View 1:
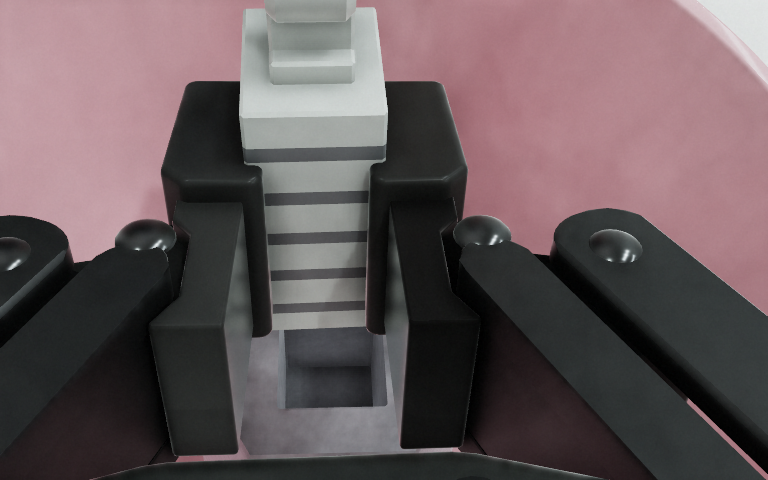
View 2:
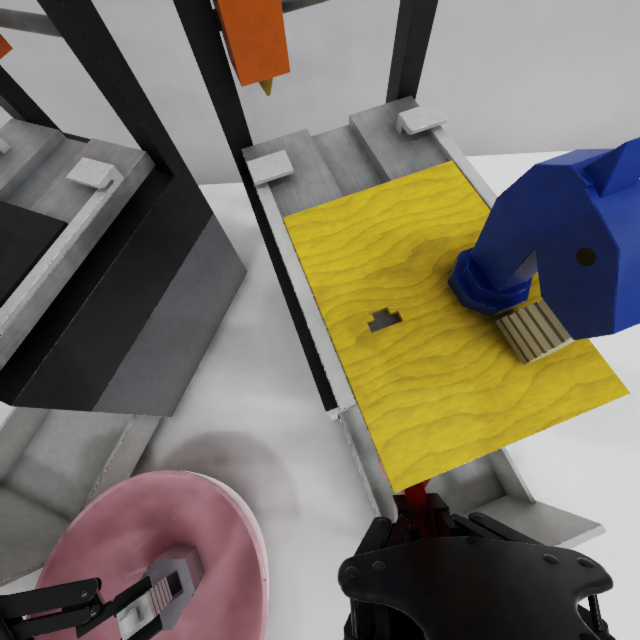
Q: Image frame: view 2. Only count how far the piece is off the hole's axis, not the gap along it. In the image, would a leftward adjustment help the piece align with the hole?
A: No
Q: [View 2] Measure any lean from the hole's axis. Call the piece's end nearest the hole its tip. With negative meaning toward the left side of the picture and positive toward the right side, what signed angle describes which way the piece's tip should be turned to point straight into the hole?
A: -4°
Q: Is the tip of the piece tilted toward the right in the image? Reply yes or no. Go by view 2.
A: yes
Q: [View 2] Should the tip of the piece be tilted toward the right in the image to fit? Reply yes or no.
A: no
